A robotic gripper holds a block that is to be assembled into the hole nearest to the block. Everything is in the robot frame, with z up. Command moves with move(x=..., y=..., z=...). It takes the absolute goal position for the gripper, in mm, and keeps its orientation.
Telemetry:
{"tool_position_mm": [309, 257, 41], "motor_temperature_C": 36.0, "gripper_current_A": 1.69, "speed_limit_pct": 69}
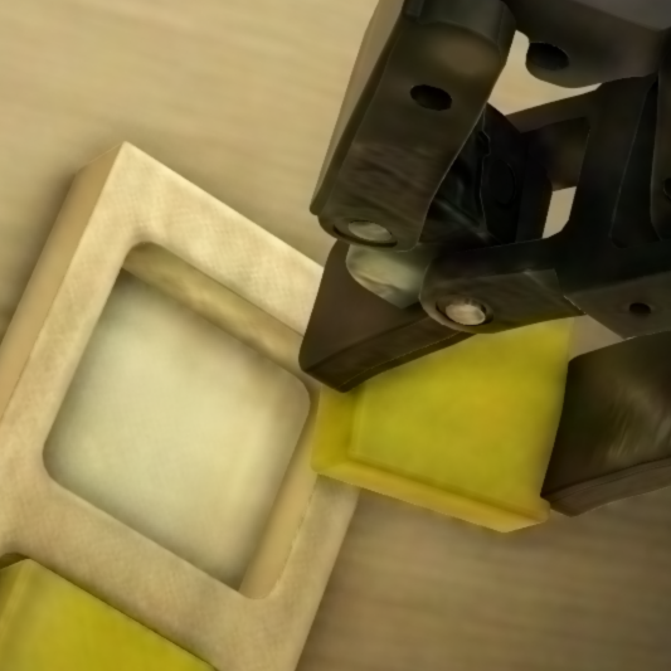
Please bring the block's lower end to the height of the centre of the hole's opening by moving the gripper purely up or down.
move(x=309, y=257, z=20)
